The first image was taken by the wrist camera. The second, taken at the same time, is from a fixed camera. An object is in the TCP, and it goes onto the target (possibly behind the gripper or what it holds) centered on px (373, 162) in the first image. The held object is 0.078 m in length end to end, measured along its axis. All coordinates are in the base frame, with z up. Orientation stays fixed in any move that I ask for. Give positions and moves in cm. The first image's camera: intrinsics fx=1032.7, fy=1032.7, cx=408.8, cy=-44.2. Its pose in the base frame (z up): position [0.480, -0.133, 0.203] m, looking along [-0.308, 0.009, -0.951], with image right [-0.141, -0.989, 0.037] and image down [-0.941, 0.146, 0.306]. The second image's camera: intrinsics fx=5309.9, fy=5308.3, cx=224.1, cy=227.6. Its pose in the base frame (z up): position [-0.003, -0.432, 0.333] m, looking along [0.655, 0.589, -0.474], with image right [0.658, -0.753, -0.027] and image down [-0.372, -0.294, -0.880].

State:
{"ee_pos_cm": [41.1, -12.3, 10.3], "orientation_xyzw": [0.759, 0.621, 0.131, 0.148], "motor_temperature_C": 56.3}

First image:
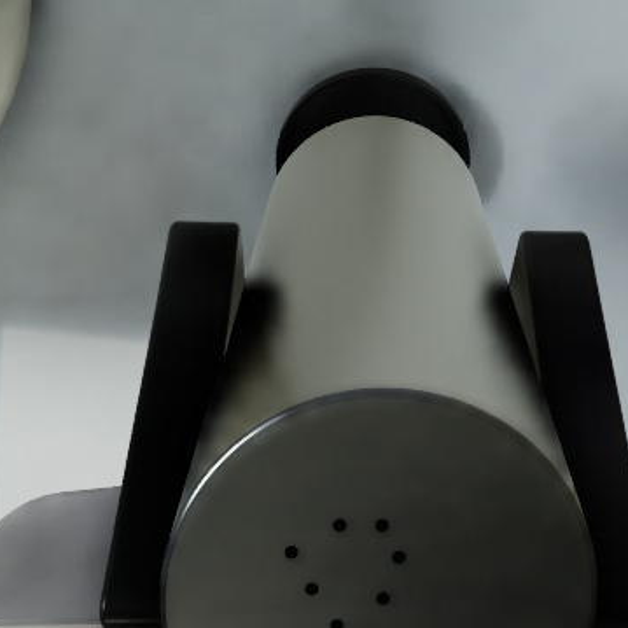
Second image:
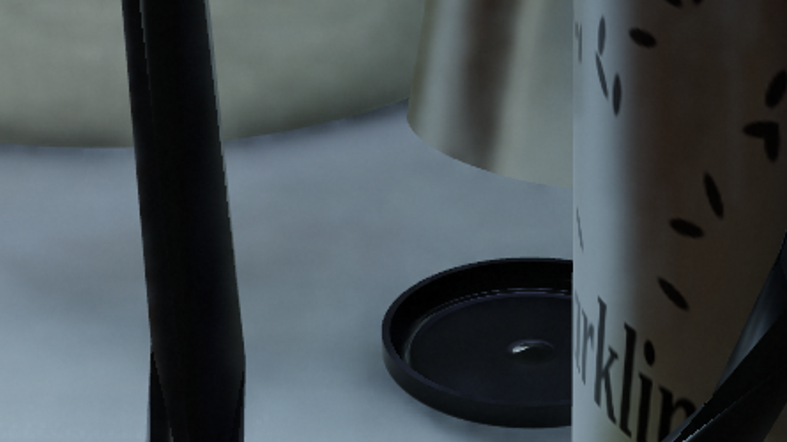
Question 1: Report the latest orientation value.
[0.759, 0.621, 0.131, 0.148]

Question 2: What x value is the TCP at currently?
41.1 cm
